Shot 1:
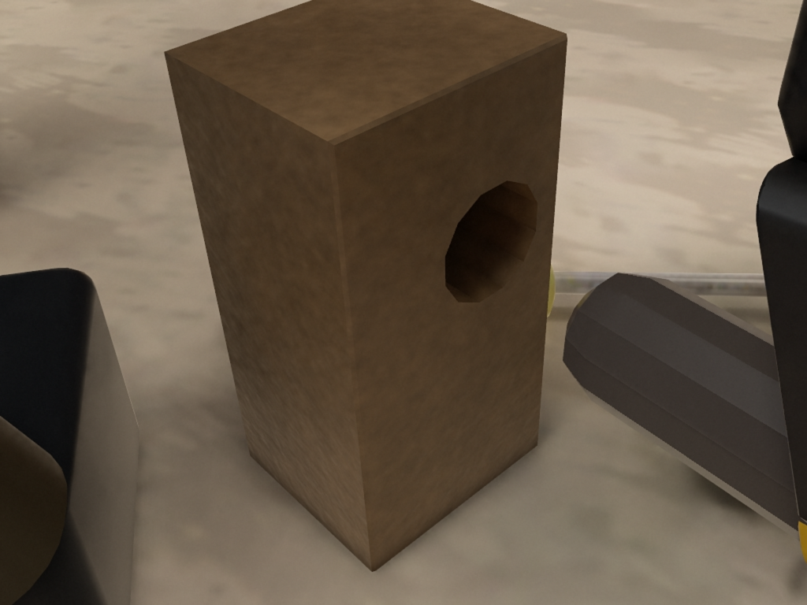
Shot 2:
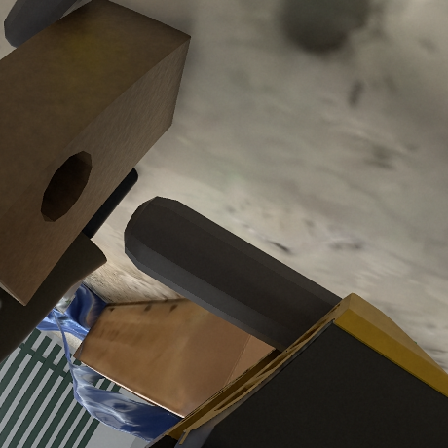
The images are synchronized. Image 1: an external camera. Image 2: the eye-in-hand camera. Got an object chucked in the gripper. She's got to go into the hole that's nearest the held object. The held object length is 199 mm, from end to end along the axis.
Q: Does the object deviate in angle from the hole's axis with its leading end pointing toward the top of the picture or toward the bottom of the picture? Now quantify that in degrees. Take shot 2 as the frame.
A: Down, 1 degree
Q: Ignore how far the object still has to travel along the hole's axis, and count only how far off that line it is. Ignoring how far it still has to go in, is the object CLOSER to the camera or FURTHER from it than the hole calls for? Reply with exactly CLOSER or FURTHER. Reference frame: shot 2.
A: FURTHER
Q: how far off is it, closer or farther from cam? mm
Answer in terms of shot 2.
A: farther, 2.1 mm
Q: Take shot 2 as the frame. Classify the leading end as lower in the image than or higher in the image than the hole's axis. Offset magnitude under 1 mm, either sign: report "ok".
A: Higher
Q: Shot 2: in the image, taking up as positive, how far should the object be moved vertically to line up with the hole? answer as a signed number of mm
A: -2.6 mm
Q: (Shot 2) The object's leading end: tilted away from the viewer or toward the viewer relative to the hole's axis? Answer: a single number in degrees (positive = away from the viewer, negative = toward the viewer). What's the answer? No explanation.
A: 0
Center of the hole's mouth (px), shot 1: (492, 243)
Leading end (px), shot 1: (586, 316)
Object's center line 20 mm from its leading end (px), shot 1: (684, 373)
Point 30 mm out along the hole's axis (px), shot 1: (622, 316)
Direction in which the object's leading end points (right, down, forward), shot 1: [-0.67, -0.45, 0.59]
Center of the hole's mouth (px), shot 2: (67, 187)
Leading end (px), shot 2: (134, 219)
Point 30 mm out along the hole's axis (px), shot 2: (145, 237)
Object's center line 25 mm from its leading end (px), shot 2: (205, 261)
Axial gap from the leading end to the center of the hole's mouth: 23.6 mm
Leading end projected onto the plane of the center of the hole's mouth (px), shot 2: (74, 181)
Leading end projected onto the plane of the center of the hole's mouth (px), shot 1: (488, 259)
